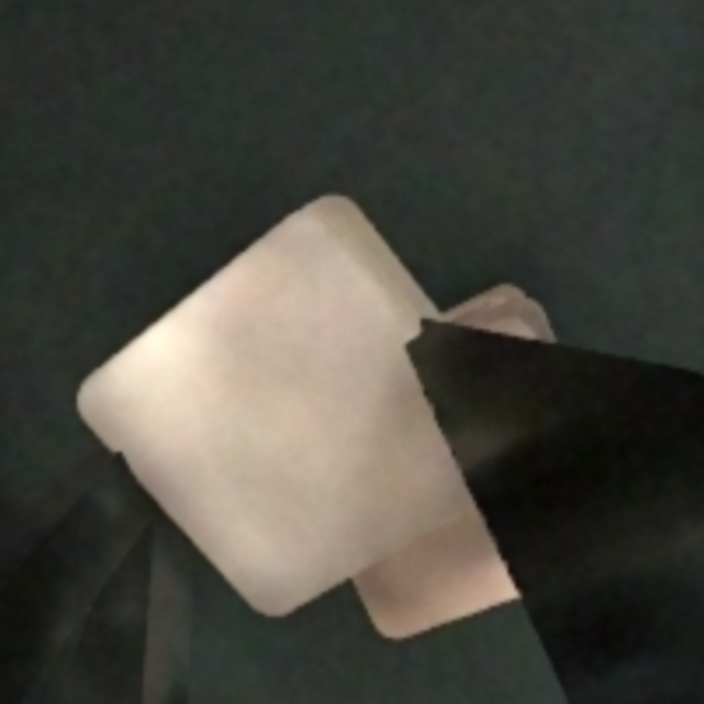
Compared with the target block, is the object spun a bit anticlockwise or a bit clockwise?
anticlockwise
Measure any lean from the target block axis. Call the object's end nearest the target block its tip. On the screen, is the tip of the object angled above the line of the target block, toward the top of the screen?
Yes
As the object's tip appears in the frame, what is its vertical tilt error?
Tip tilted up
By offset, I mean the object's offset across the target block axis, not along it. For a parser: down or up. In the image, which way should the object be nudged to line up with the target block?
down
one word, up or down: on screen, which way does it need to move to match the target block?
down
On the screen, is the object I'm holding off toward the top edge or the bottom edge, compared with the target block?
top
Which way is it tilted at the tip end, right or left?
left
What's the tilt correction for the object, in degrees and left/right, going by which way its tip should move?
7° right
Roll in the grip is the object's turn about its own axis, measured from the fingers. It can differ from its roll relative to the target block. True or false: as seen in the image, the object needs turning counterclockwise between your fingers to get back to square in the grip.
False
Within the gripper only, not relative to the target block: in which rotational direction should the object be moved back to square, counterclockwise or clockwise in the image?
Clockwise
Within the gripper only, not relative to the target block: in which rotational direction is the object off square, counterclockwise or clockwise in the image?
Counterclockwise
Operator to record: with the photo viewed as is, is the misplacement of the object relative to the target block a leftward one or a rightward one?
Leftward
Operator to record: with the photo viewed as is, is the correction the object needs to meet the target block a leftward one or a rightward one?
Rightward
